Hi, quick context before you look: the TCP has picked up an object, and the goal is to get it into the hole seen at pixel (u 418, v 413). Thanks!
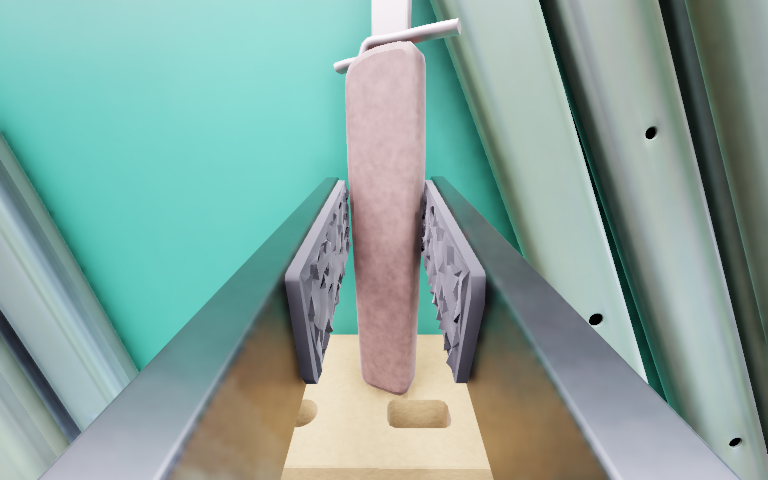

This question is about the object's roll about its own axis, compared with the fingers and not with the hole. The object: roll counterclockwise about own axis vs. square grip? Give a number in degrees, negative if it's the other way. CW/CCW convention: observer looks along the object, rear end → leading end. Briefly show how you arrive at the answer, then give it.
Across its leading end, its midline runs from x=368, y=377 to x=408, y=391
Square in the fingers, that would run from x=366, y=384 to x=410, y=383
So it's rolled about 25° clockwise
=> -25
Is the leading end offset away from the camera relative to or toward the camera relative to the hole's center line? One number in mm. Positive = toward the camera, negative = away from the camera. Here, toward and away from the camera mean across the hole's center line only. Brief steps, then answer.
Leading end at x=388, y=384, hole at x=418, y=413
Gap along the axis ≈ 0.3 mm
Pushed straight in, it lands at x=388, y=384
Its miss has a component of 26.8 px away from the camera
Scale that way ≈ 2.35 px/mm
Offset = 26.8 / 2.35 = 11.4 mm
=> -11.4
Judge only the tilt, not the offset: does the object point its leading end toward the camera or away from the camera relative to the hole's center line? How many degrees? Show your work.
If it were straight, the object would be seen about 49° from end-on
It's seen about 49° from end-on
Its rear end leans 49 - 49 = 0°
=> 0°
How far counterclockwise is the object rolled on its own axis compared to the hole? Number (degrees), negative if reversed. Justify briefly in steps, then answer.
Across its leading end, its midline runs from x=368, y=377 to x=408, y=391
Matched to the hole, that would run from x=366, y=383 to x=410, y=384
So it's rolled about 25° clockwise
=> -25
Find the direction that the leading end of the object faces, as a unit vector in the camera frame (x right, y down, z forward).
[0.01, 0.97, 0.25]
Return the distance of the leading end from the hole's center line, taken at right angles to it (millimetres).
15.2 mm
